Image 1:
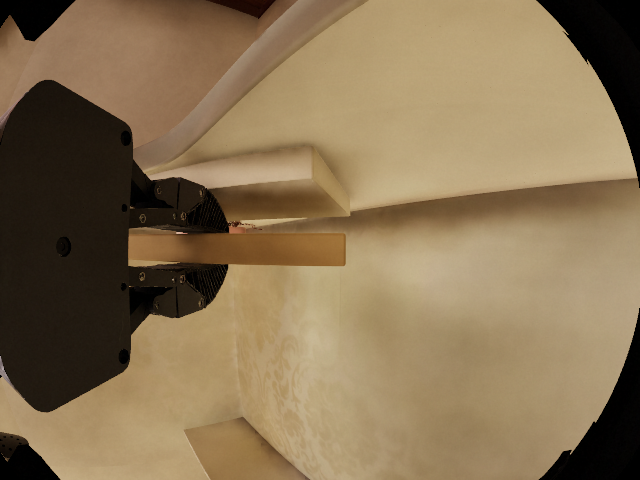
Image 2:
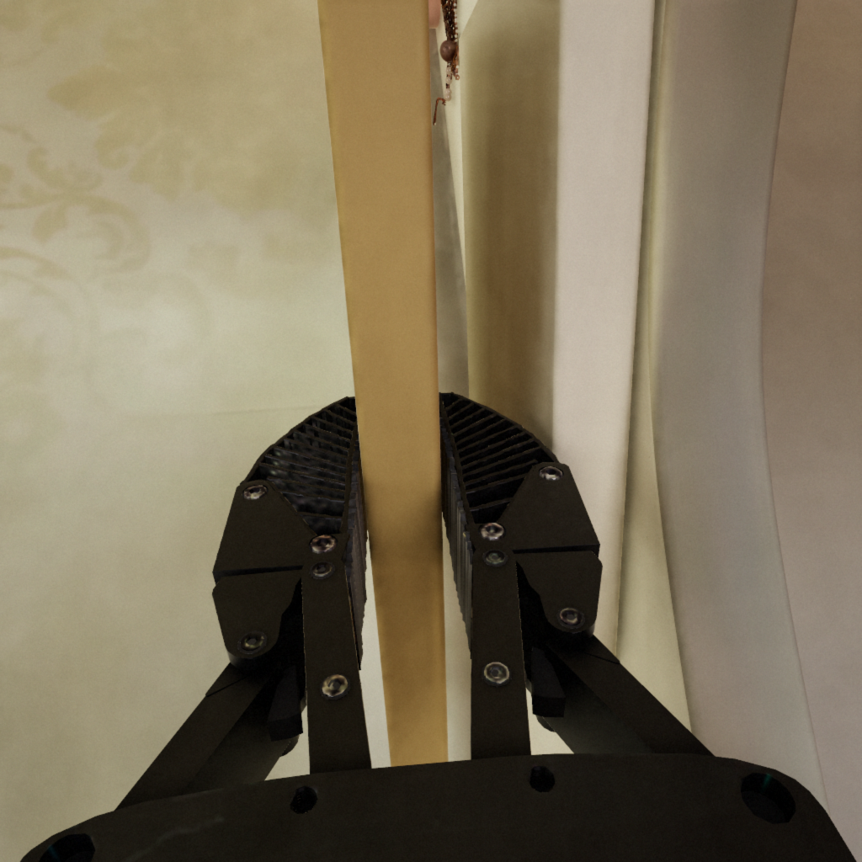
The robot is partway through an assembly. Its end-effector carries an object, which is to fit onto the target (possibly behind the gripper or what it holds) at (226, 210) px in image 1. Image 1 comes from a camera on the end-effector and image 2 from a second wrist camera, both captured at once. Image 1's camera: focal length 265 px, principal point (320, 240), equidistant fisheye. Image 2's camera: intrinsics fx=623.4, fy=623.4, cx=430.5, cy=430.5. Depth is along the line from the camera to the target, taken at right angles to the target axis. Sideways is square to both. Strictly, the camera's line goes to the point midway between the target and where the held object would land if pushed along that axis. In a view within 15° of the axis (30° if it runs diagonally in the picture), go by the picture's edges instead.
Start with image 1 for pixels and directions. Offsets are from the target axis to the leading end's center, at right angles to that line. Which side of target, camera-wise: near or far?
Near.

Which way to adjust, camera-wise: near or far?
Far.

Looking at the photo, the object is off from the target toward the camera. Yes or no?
Yes

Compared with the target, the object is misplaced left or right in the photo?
Right

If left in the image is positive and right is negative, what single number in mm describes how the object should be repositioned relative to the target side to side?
+2 mm
